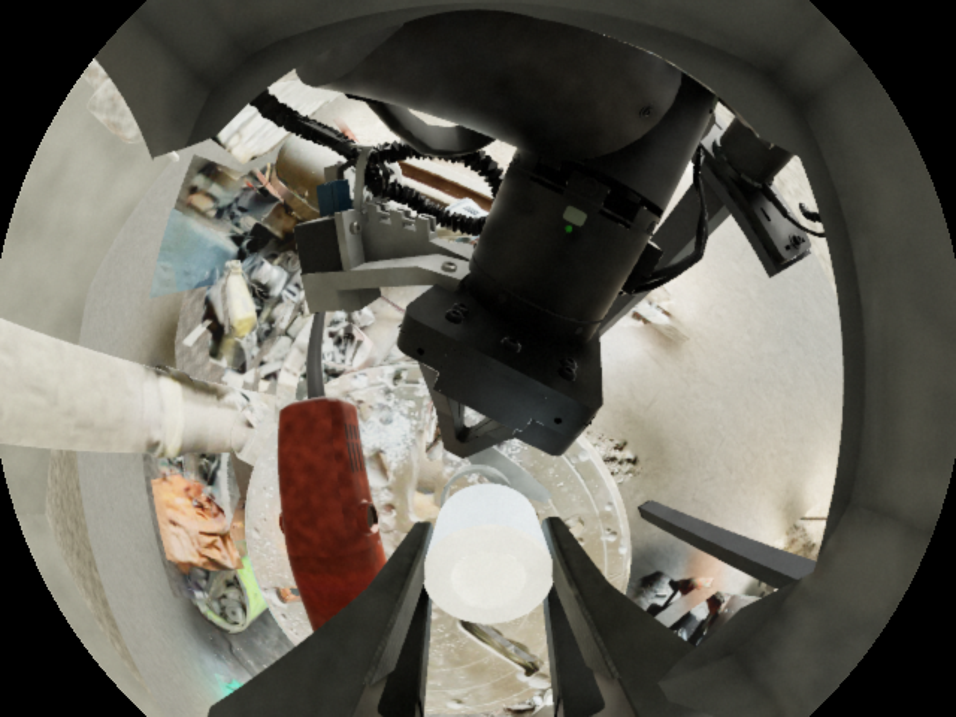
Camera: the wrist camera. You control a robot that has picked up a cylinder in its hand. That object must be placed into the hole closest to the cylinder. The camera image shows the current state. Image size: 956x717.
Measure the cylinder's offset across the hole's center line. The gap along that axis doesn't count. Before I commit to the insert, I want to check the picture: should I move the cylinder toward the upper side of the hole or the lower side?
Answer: Move it toward the lower side in the picture.

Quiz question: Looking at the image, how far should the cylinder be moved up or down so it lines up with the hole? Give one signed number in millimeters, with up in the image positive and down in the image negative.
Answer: -6.2 mm

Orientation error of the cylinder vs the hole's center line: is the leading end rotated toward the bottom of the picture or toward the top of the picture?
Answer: Up
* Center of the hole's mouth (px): x=477, y=505
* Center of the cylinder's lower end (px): x=487, y=527
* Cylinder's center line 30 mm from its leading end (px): x=488, y=577
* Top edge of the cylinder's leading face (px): x=487, y=482
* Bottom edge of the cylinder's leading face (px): x=486, y=566
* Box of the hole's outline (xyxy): [444, 473, 510, 535]
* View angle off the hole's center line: 13°
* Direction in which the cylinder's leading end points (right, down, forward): [0.01, 0.01, 1.00]
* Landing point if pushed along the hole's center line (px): x=488, y=494
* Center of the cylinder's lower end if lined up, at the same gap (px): x=471, y=543
